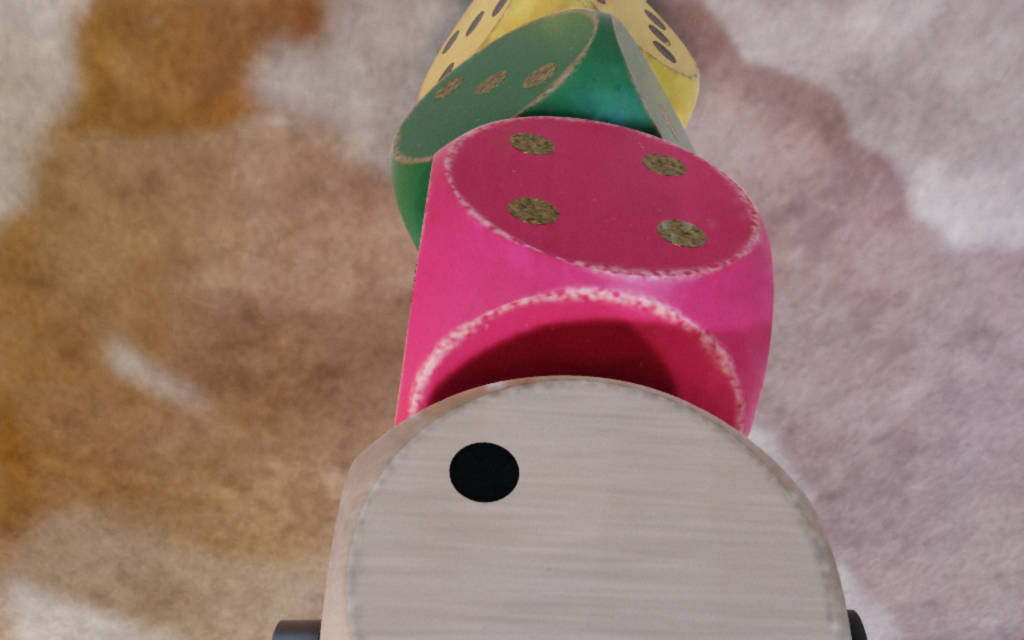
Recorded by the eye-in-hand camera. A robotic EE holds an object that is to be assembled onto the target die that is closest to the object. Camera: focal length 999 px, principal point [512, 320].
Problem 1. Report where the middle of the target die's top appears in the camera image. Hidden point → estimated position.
[574, 430]
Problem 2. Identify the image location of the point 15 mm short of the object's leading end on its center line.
[561, 591]
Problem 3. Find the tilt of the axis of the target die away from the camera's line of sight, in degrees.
42°
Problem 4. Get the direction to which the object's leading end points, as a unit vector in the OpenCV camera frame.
[0.01, -0.75, 0.66]
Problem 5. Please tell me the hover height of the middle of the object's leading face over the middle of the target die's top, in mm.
10 mm
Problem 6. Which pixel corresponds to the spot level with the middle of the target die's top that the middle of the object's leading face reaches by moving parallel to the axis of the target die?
[556, 429]
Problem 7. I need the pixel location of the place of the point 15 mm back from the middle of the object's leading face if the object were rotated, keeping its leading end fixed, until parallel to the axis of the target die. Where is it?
[561, 575]
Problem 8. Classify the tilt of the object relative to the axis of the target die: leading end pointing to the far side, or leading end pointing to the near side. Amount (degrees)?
near side, 13°
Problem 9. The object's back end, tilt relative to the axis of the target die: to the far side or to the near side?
far side
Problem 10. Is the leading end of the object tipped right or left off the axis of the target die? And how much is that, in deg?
0°
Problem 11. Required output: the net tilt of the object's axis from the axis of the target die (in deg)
13°
